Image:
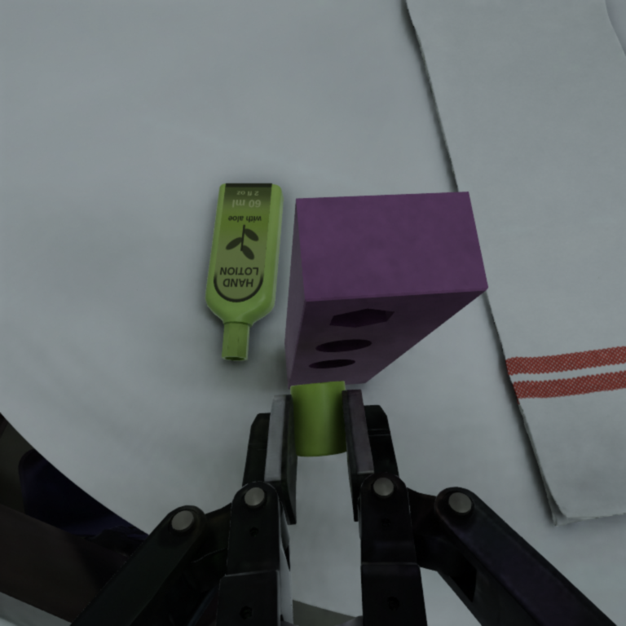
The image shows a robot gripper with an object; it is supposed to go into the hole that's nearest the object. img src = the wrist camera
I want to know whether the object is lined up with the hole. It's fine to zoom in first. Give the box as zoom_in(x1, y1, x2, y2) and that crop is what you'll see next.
zoom_in(220, 270, 420, 470)
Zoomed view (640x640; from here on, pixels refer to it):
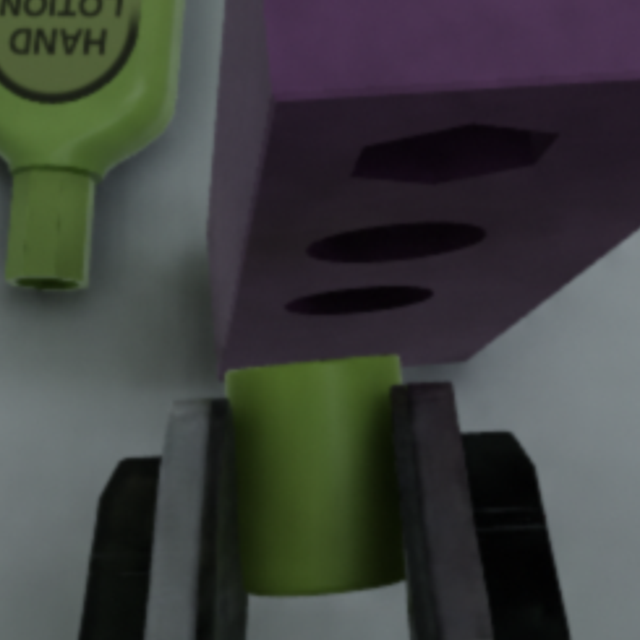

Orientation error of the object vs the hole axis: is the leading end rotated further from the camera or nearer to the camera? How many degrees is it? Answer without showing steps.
nearer, 6°

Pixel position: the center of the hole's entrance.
[396, 243]

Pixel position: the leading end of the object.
[311, 362]

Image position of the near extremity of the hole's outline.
[396, 223]

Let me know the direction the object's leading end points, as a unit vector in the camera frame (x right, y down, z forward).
[-0.10, -0.98, 0.18]

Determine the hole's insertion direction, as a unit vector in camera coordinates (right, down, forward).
[-0.09, -0.96, 0.28]

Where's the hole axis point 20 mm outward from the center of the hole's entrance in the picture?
[415, 417]

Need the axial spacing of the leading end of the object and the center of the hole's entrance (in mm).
13.0 mm

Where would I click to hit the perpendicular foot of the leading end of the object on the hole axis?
[408, 355]

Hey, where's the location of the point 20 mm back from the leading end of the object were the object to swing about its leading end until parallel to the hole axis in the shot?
[328, 546]

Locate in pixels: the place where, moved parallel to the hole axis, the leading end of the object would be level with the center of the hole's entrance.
[301, 249]
